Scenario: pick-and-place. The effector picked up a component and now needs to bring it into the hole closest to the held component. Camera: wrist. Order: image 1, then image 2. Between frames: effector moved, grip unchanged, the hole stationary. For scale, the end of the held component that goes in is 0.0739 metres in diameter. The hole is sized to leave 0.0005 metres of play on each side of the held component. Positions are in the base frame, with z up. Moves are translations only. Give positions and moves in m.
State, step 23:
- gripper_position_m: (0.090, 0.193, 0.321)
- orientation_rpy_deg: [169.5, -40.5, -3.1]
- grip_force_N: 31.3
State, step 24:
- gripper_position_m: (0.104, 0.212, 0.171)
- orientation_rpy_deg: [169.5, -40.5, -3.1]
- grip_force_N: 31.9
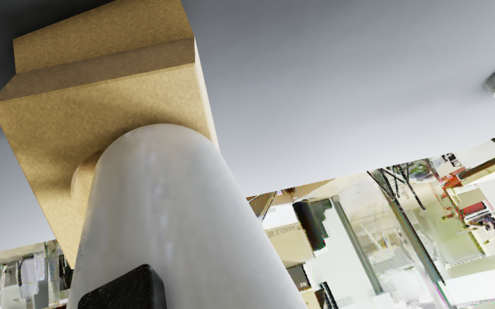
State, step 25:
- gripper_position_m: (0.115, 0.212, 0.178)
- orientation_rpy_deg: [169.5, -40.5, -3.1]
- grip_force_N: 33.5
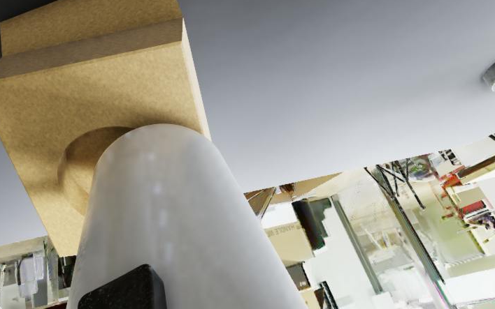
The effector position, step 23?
(0.090, 0.193, 0.321)
